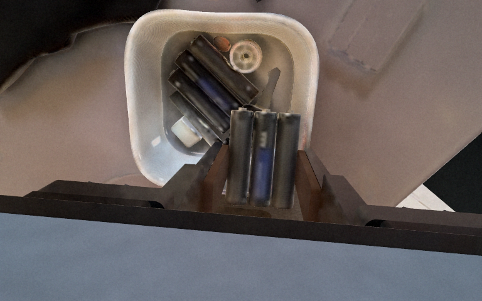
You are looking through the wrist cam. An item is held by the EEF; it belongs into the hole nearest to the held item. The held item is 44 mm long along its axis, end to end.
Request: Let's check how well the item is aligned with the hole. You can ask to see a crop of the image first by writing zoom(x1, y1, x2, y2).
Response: zoom(160, 100, 350, 290)
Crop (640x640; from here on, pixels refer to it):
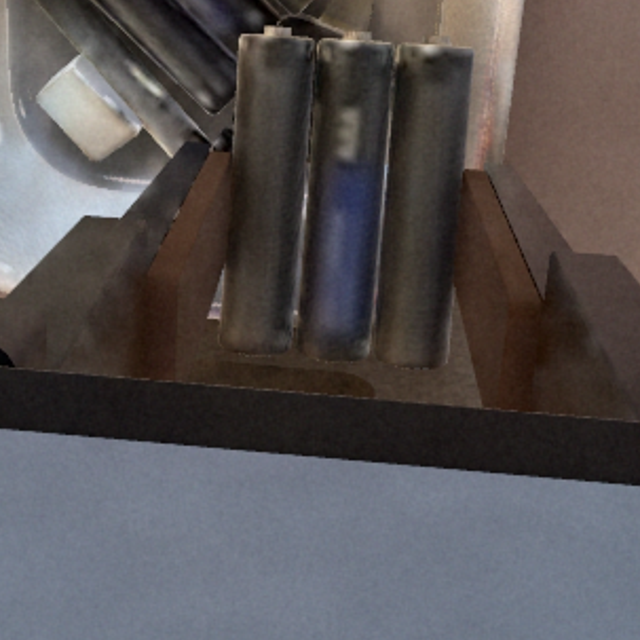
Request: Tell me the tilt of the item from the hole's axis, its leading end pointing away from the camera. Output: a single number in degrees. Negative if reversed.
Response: -14
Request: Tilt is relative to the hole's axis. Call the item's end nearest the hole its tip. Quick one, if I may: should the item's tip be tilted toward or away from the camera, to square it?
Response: Away
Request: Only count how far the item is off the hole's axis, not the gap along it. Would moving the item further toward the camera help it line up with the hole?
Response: No
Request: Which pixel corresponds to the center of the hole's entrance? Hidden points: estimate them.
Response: x=265, y=384
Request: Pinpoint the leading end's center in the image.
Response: x=332, y=354
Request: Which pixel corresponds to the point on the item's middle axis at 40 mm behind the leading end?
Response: x=354, y=64
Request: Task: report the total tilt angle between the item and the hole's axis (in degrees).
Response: 14 degrees
